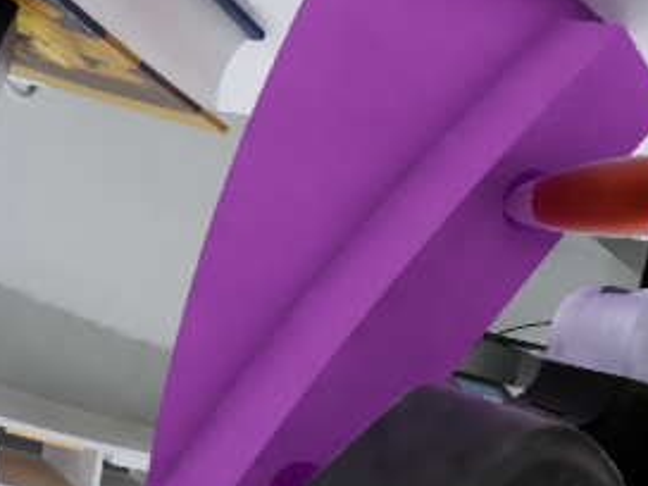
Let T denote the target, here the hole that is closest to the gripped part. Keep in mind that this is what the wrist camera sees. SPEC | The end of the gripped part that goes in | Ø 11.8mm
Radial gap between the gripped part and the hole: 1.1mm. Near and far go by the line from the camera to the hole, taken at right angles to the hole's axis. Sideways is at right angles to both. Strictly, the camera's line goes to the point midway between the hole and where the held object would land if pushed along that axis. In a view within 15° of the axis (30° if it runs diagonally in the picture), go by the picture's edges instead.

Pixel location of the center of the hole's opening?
[531, 202]

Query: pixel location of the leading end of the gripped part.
[510, 205]

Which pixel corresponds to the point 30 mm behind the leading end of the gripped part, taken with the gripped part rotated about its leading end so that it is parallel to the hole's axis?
[596, 245]

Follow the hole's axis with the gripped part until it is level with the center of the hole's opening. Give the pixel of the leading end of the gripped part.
[505, 203]

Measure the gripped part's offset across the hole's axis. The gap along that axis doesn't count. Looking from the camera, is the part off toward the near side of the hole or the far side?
Near side

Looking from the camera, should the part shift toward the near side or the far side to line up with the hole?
Far side

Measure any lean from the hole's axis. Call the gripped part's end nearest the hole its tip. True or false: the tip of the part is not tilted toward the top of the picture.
True

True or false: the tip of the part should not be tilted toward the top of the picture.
False
